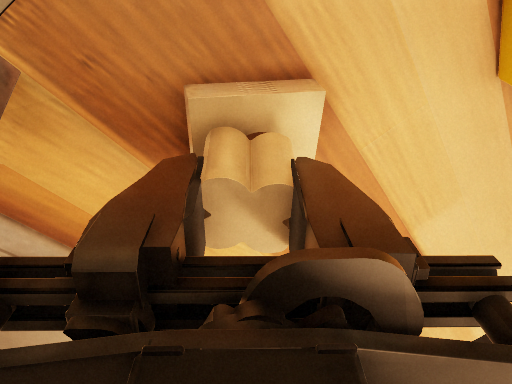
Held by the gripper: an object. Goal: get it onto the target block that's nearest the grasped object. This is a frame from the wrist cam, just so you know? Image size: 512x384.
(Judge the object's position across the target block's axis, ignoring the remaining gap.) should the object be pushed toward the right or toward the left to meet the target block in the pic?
toward the right
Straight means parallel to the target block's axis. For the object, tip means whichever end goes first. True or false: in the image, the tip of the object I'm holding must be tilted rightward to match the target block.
False
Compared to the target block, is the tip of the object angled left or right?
Right.
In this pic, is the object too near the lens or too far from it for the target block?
Too near
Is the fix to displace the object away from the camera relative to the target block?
Yes
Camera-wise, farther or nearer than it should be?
Nearer
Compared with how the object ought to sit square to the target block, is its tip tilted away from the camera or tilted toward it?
Away from the camera
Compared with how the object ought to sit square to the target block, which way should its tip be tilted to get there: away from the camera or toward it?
Toward it
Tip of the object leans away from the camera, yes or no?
Yes
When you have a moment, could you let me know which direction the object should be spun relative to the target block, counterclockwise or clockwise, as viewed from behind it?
Counterclockwise
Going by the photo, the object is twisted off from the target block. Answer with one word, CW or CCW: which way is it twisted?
CW
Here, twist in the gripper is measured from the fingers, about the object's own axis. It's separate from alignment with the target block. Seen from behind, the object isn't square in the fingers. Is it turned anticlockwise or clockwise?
clockwise
